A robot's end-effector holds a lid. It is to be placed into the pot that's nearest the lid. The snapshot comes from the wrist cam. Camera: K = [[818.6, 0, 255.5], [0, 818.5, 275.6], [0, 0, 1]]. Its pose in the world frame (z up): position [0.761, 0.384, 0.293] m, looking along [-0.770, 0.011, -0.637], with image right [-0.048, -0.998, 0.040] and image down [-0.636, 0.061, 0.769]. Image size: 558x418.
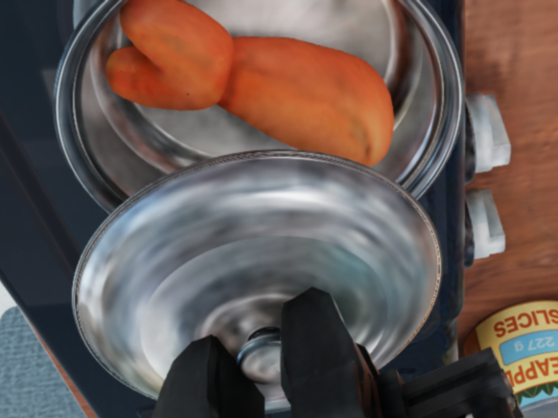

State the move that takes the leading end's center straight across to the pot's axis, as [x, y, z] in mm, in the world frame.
[32.8, -2.5, 0.0]

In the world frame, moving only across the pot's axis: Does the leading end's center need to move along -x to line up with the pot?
no

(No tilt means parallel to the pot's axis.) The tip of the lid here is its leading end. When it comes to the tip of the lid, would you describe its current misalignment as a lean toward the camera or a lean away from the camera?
Away

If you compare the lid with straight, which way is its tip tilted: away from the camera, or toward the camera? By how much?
Away from the camera, 5 degrees

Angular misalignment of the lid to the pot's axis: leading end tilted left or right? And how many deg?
left, 5°

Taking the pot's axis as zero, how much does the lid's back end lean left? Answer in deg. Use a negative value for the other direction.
-5

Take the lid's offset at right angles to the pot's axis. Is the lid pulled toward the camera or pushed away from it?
pushed

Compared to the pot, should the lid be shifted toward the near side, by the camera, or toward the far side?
Toward the near side, 32.8 mm.
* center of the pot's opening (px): (259, 130)
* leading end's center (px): (260, 295)
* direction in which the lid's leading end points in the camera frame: [-0.12, -0.70, 0.70]
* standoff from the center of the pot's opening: 26.5 mm
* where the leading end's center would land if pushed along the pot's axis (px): (255, 221)
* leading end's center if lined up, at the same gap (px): (264, 206)
